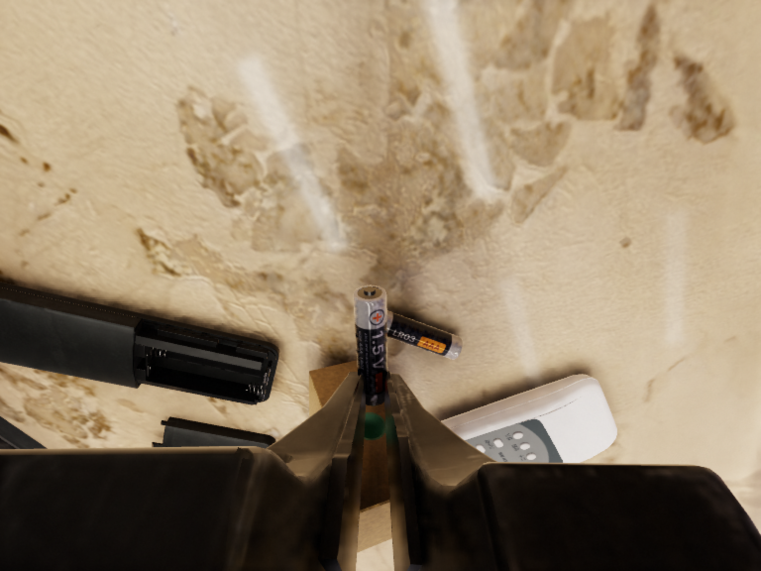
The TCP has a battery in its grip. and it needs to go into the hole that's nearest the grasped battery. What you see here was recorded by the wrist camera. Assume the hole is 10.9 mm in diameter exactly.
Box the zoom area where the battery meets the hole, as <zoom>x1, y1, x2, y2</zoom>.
<zoom>280, 320, 440, 480</zoom>
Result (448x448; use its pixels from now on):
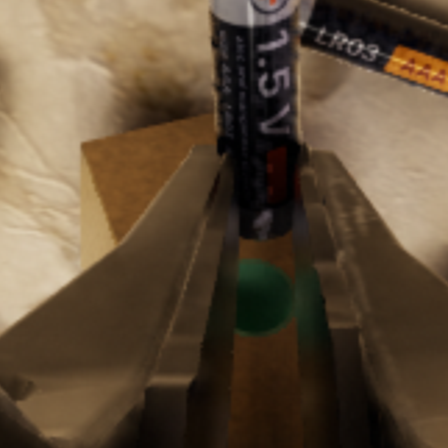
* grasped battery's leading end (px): (261, 212)

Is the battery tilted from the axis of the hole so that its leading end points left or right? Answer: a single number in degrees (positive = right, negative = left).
7

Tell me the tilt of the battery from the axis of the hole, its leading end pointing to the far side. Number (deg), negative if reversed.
-4

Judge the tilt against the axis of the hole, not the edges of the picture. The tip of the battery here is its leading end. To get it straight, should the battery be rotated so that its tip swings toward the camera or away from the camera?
Away from the camera
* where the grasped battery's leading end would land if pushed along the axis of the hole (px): (250, 293)
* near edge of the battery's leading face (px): (257, 243)
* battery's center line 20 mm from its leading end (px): (256, 89)
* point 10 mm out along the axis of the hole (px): (258, 249)
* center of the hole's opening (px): (252, 297)
